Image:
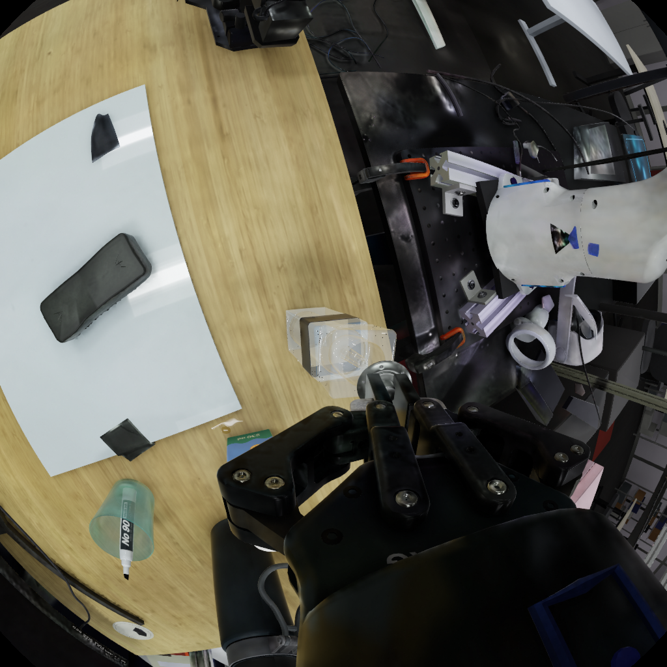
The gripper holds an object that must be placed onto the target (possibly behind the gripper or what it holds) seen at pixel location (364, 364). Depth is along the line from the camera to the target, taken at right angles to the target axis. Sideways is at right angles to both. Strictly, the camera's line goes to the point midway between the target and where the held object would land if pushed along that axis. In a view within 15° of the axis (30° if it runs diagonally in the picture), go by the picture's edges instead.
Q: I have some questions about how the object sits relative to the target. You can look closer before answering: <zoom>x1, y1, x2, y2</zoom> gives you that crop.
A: <zoom>310, 310, 450, 450</zoom>
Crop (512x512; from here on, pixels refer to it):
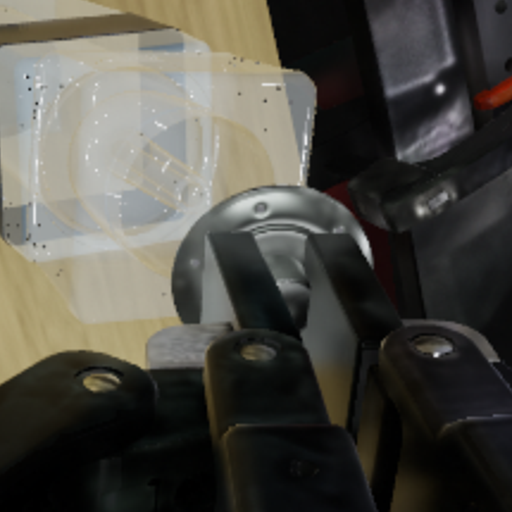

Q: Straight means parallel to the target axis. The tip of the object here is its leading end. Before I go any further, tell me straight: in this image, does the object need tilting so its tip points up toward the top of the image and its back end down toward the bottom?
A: No

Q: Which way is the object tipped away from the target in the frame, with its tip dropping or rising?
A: rising
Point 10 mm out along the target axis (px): (224, 215)
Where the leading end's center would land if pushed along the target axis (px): (181, 215)
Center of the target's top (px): (200, 200)

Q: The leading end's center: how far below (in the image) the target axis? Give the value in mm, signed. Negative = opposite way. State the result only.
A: 4.2

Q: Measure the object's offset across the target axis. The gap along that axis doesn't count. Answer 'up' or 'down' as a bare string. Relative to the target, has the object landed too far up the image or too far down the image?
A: down

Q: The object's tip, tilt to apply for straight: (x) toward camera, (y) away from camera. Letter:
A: x

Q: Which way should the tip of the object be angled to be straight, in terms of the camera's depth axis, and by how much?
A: Toward the camera, 11°
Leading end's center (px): (272, 277)
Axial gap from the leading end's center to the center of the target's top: 34.5 mm
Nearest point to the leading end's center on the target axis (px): (294, 259)

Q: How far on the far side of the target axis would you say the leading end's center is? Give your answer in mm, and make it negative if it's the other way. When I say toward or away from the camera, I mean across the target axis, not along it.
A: -1.6

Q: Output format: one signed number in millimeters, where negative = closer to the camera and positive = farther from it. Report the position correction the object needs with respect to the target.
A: 1.6
